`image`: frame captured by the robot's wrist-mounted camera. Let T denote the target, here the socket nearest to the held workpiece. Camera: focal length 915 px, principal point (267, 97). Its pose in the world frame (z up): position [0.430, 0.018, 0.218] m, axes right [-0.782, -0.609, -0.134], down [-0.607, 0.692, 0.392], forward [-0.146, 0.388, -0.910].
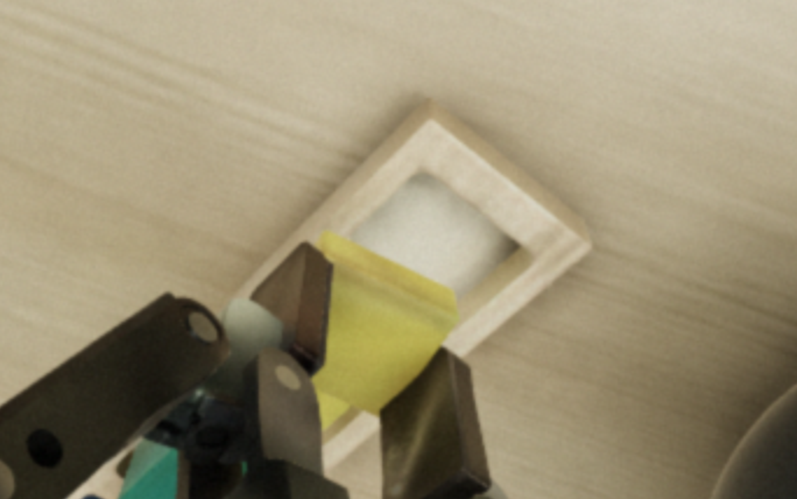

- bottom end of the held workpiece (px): (355, 311)
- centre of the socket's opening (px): (427, 262)
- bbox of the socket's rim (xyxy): [319, 166, 539, 350]
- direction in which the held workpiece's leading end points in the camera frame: [0.08, -0.38, 0.92]
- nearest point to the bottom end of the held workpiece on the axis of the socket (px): (430, 343)
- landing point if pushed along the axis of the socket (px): (361, 234)

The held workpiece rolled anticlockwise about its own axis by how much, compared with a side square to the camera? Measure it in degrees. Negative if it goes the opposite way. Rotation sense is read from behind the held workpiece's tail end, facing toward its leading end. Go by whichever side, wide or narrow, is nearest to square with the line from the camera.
-29

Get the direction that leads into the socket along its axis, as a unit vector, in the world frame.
[0.00, 0.00, -1.00]

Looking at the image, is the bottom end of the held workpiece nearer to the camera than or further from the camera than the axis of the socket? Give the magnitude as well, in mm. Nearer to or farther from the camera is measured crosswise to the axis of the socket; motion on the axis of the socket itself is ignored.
nearer, 8 mm

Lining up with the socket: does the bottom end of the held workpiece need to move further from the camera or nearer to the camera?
further

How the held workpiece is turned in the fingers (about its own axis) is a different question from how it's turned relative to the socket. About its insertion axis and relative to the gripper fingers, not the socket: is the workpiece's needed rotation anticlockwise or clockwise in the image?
clockwise

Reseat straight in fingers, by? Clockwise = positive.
+13°

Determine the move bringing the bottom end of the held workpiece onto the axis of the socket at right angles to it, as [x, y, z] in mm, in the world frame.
[-17.9, -4.9, 0.0]

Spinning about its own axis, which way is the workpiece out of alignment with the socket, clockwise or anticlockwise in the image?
It's out anticlockwise.

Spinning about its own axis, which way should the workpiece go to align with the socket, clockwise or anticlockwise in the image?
It should go clockwise.

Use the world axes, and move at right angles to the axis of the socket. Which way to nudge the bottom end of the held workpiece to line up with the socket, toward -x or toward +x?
-x

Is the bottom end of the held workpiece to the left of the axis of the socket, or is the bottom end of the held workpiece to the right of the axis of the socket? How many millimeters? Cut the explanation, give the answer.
left, 17 mm

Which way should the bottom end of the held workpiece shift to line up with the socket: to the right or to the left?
right

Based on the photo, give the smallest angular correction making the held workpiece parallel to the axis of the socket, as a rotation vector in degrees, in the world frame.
[-2, 2, 0]

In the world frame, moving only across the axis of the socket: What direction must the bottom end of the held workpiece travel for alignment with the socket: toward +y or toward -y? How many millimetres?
-y, 5 mm
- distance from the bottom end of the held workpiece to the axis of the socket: 19 mm
